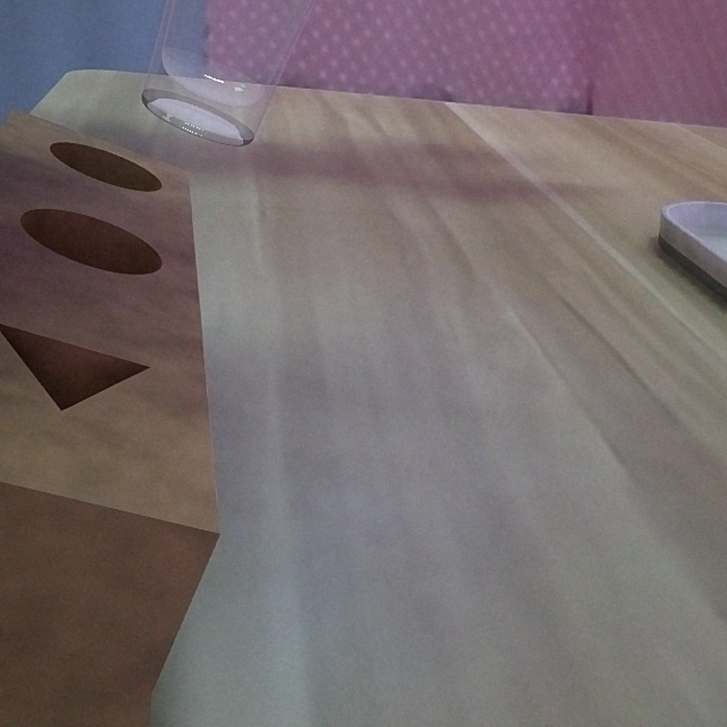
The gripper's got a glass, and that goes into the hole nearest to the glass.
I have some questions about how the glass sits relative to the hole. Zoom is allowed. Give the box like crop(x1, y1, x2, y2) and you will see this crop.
crop(0, 0, 440, 440)
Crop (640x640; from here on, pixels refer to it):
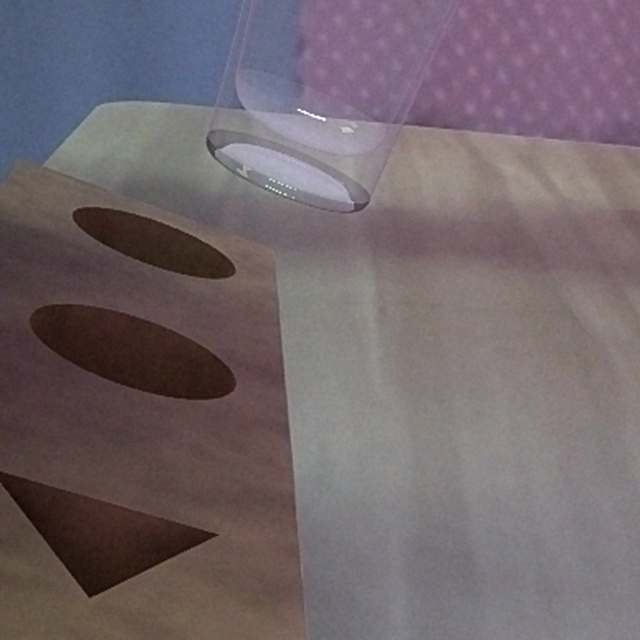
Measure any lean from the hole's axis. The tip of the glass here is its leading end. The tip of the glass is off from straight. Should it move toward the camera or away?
toward
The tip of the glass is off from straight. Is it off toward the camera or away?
away
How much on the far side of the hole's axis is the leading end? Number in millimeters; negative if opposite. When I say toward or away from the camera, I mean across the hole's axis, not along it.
14
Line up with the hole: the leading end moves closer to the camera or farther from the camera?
closer
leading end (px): (285, 179)
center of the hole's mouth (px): (135, 350)
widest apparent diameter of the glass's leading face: 174 px
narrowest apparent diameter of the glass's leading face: 38 px
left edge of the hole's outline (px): (31, 313)
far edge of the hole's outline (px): (148, 320)
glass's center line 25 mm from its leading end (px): (346, 6)
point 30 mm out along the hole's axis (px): (204, 143)
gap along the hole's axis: 27 mm
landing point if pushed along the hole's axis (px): (225, 349)
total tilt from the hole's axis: 1.5 degrees
